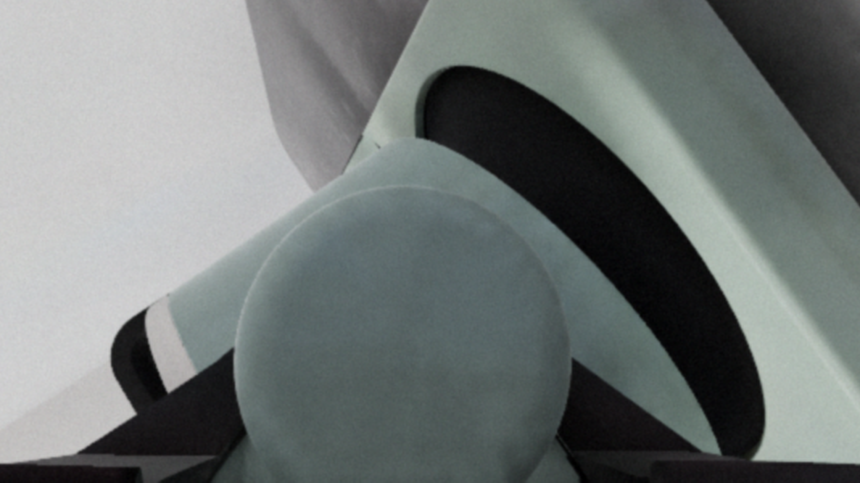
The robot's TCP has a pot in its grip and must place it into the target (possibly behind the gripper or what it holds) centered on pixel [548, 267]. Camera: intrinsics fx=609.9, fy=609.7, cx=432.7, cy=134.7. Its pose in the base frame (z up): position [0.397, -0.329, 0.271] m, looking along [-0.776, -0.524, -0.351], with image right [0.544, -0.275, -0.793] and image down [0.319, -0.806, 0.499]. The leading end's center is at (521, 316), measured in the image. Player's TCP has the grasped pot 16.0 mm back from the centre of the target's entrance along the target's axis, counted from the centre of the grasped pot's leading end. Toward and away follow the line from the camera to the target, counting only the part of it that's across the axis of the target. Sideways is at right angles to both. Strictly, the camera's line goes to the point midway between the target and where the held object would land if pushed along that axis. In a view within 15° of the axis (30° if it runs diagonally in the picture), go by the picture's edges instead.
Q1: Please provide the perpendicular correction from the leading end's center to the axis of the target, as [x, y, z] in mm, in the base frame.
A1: [0.0, 11.9, 0.0]

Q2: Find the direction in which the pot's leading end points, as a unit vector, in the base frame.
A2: [-0.04, 0.05, -1.00]

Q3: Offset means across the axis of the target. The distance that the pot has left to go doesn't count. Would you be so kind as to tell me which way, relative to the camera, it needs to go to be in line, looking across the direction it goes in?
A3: Toward the camera

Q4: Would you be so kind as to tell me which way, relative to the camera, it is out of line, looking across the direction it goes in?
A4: Away from the camera

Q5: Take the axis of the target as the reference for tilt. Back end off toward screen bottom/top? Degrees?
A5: Toward screen bottom, 4°

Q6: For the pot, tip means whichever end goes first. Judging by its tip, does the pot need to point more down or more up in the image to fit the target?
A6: down

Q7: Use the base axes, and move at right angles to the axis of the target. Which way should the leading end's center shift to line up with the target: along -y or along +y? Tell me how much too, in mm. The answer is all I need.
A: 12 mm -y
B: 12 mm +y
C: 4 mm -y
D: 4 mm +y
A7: B
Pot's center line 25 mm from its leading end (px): (469, 365)
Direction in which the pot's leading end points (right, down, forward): [0.75, -0.56, 0.36]
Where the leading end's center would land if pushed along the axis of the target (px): (554, 290)
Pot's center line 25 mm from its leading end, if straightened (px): (466, 361)
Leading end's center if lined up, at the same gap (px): (514, 294)
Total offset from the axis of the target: 12 mm
